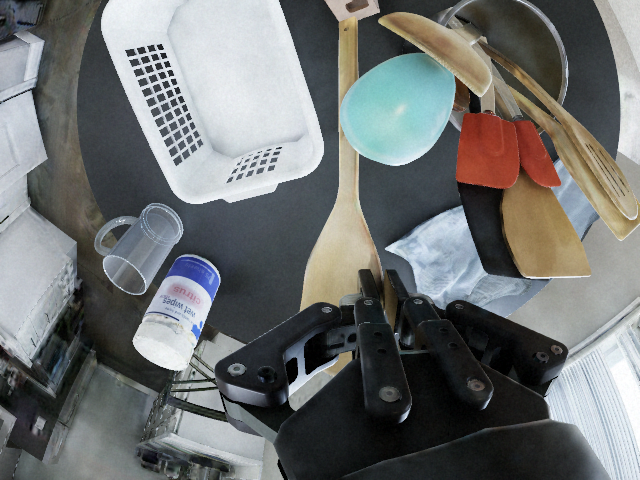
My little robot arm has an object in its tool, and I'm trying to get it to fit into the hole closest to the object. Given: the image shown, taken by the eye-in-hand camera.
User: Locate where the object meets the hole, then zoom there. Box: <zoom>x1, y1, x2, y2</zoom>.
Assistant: <zoom>300, 0, 400, 100</zoom>
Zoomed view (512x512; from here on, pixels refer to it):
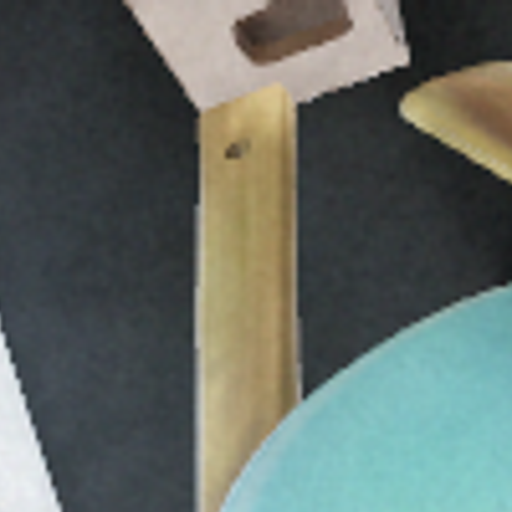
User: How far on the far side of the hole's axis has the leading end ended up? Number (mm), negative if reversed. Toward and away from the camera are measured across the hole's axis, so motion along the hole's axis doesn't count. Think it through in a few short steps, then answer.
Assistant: Leading end at [246, 104], hole at [291, 27]
Gap along the axis ≈ 22.1 mm
Pushed straight in, it lands at [246, 60]
Its miss has a component of 33.4 px away from the camera
Scale that way ≈ 4.03 px/mm
Offset = 33.4 / 4.03 = 8.3 mm
=> 8.3
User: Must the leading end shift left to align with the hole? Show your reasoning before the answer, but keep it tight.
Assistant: Leading end at [246, 104], hole at [291, 27]
Gap along the axis ≈ 22.1 mm
Pushed straight in, it lands at [246, 60]
Its miss has a component of 46.8 px left
Scale that way ≈ 4.93 px/mm
Offset = 46.8 / 4.93 = 9.5 mm
=> no
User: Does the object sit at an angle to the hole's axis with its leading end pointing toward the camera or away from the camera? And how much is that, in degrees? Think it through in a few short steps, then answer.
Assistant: If it were straight, the object would be seen about 27° from end-on
It's seen about 35° from end-on
Its tail end leans 35 - 27 = 8° away from the camera, so its leading end points toward the camera
=> toward, 8°
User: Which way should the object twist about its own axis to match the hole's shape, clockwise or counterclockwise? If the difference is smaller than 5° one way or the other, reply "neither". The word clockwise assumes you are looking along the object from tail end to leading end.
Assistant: neither
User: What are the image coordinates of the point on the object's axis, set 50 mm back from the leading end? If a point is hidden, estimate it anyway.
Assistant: [246, 258]
